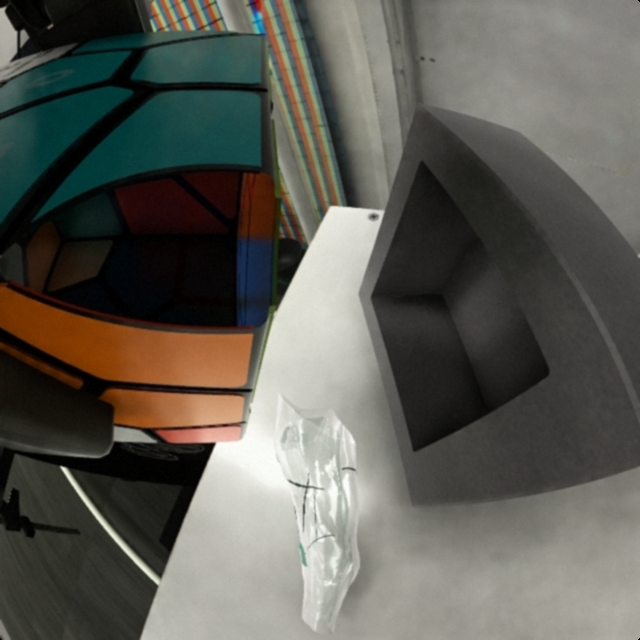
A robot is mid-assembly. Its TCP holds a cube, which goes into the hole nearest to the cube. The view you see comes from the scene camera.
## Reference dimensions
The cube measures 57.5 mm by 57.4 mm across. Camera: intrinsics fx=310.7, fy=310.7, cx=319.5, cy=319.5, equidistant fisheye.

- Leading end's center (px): x=245, y=239
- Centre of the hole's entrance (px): x=424, y=319
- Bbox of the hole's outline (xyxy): [370, 158, 551, 452]
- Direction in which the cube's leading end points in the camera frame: [0.96, 0.00, 0.30]
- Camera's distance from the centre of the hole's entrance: 8.7 cm
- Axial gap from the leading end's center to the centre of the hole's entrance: 45.3 mm
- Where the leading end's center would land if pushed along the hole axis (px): x=473, y=239
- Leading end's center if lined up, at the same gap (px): x=255, y=332
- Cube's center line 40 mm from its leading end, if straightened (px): x=49, y=264

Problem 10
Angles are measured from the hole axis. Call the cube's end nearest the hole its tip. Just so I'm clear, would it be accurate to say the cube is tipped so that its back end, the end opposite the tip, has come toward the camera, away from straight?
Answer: Yes

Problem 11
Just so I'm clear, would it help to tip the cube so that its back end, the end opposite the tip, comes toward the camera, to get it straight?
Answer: No

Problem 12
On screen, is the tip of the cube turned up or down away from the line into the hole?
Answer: down

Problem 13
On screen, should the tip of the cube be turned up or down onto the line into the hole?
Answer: up

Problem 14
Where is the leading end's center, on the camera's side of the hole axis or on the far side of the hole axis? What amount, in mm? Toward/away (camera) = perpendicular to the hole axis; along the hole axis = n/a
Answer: Camera's side, 22.9 mm

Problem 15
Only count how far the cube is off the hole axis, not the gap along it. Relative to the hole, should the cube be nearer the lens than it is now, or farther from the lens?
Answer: Farther

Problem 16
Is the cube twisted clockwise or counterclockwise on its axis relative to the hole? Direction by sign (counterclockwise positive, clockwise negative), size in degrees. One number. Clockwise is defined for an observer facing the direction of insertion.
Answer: -5

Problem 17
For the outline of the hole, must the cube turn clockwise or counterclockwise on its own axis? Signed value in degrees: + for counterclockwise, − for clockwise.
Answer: +5
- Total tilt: 8°
